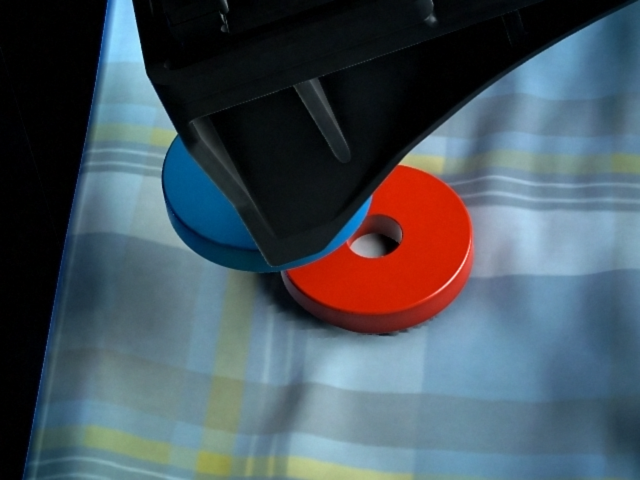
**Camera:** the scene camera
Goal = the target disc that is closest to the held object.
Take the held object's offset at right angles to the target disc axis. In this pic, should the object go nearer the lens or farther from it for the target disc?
Farther
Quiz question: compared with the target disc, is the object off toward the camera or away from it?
Toward it
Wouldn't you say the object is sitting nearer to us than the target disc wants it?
Yes
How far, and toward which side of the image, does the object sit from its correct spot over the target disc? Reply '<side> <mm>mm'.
left 21.7mm
